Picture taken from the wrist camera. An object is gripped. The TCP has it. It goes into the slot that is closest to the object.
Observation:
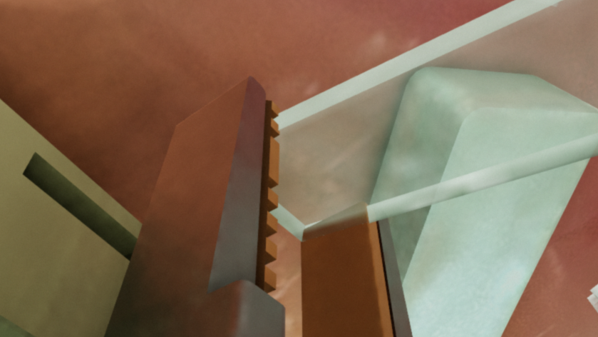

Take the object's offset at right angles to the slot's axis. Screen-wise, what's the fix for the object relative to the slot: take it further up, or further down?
Take it further up on the screen.

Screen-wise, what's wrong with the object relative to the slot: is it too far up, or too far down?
It's too far down on the screen.

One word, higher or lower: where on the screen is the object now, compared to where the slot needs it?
lower

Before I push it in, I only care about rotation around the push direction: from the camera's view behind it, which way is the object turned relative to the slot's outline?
Counterclockwise

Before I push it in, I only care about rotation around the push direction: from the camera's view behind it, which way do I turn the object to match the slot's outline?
Clockwise

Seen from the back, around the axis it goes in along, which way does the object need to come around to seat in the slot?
Clockwise

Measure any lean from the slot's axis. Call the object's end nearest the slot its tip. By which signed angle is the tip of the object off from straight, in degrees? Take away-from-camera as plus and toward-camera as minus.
+9.8°

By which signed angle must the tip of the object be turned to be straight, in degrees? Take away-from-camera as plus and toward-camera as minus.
-9.8°

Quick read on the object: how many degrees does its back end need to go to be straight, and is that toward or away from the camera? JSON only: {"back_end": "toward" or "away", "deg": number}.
{"back_end": "away", "deg": 9.8}

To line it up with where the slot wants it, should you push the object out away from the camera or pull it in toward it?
Pull in
